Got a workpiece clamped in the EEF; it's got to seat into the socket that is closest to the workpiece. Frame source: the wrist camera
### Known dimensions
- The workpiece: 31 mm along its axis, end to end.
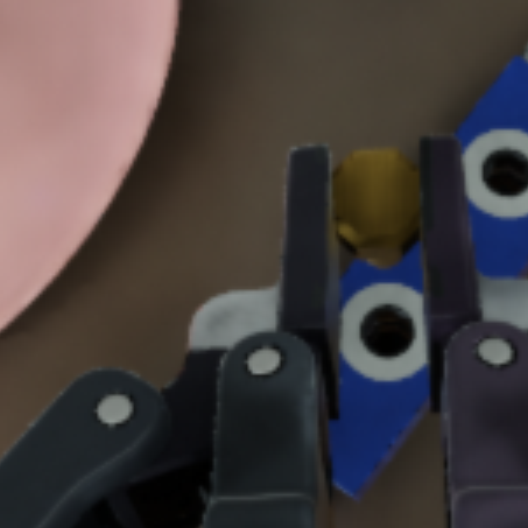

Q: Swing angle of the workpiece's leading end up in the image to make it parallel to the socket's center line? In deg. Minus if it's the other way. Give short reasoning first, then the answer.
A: Leading end at (384, 249)
30 mm back along its center line: (376, 195)
If it were straight, that would be at (378, 193)
The difference has a component of 2.1 px down in the image
At about 6.14 px/mm, that's 2.1 / 6.14 = 0.3 mm
Its rear end leans asin(0.3 / 30) = 1° that way, so its leading end points up in the image
Final answer: -1
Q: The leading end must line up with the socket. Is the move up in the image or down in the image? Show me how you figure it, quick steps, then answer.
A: Leading end at (384, 249), socket at (387, 331)
Gap along the axis ≈ 29.4 mm
Pushed straight in, it lands at (389, 289)
Its miss has a component of 41.2 px up in the image
Scale that way ≈ 4.64 px/mm
Offset = 41.2 / 4.64 = 8.9 mm
Final answer: Down
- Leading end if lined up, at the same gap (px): (381, 297)
